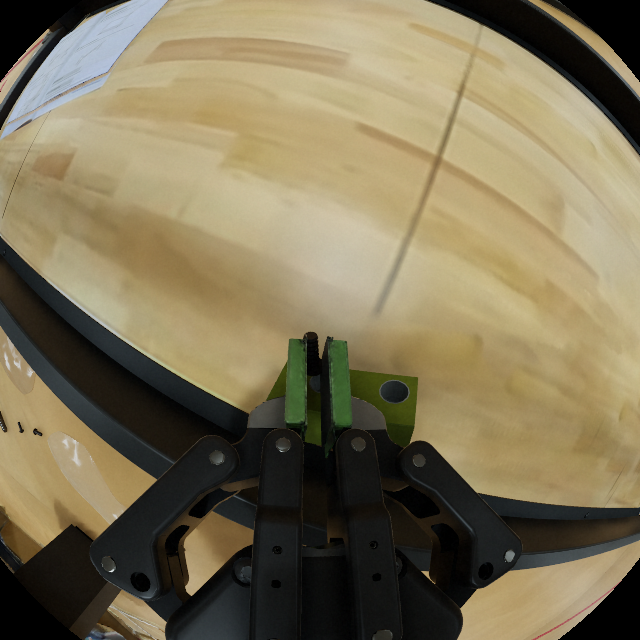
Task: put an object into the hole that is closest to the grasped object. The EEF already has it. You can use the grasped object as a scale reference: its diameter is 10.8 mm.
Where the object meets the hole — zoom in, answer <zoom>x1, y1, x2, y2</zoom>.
<zoom>260, 310, 360, 410</zoom>
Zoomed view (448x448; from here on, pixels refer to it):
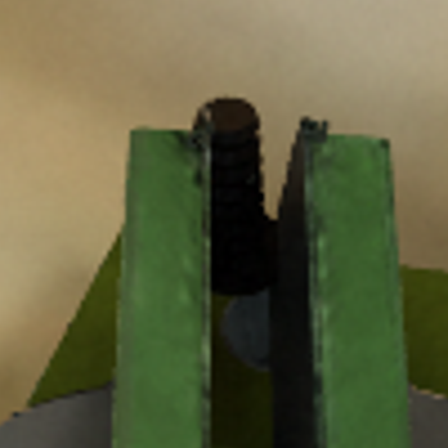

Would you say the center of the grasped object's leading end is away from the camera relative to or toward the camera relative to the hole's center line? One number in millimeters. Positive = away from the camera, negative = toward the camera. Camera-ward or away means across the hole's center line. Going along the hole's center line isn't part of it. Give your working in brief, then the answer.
Leading end at (237,273), hole at (285,321)
Gap along the axis ≈ 11.5 mm
Pushed straight in, it lands at (251,349)
Its miss has a component of 21.9 px toward the camera
Scale that way ≈ 7.22 px/mm
Offset = 21.9 / 7.22 = 3.0 mm
Final answer: -3.0

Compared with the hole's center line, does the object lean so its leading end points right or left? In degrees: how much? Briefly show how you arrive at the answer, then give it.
Leading end at (237,273)
10 mm back along its center line: (232,195)
If it were straight, that would be at (224,197)
The difference has a component of 8.3 px right
At about 11.0 px/mm, that's 8.3 / 11.0 = 0.8 mm
Its back end leans asin(0.8 / 10) = 5° that way, so its leading end points left
Final answer: left, 5°

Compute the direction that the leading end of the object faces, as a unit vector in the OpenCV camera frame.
[0.03, 0.82, 0.57]

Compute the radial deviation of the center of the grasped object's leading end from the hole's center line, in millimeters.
5.0 mm
